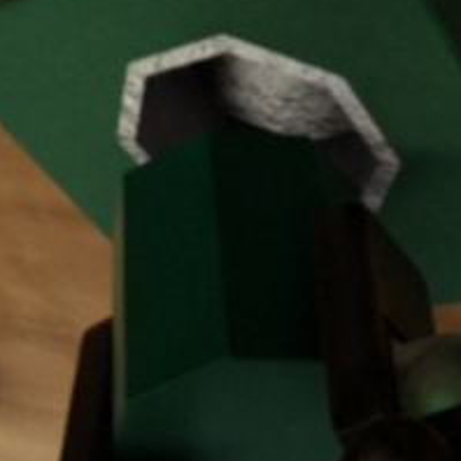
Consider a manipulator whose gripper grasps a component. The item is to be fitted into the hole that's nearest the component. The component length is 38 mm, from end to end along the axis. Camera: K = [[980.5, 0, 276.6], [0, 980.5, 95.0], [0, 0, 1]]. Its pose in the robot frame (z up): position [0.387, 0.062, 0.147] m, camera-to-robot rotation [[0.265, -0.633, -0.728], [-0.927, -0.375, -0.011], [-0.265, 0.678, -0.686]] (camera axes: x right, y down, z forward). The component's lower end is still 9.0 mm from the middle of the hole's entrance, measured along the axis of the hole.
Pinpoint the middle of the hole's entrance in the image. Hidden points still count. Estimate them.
(251, 150)
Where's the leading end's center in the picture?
(234, 210)
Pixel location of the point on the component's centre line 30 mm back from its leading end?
(253, 380)
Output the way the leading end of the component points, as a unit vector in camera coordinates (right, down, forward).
[-0.12, -0.70, 0.70]
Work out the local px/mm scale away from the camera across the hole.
3.9
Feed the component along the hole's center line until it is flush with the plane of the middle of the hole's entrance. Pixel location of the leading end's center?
(250, 169)
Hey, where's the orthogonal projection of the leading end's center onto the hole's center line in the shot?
(235, 191)
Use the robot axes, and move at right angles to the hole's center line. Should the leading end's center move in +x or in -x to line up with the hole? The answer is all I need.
+x
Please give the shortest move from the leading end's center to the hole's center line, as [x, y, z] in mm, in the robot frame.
[4.7, 1.0, 0.0]
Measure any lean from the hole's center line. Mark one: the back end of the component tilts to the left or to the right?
right
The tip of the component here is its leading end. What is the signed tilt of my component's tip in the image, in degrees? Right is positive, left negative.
-21°
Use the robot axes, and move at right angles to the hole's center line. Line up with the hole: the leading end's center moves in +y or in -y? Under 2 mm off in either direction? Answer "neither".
neither
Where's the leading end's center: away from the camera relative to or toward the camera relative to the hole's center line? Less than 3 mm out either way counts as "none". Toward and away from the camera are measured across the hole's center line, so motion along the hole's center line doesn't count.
away
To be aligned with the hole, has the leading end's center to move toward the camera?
yes
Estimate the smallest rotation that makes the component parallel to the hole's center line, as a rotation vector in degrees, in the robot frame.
[-21, -6, 0]
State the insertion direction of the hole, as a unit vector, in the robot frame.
[0.00, 0.00, -1.00]
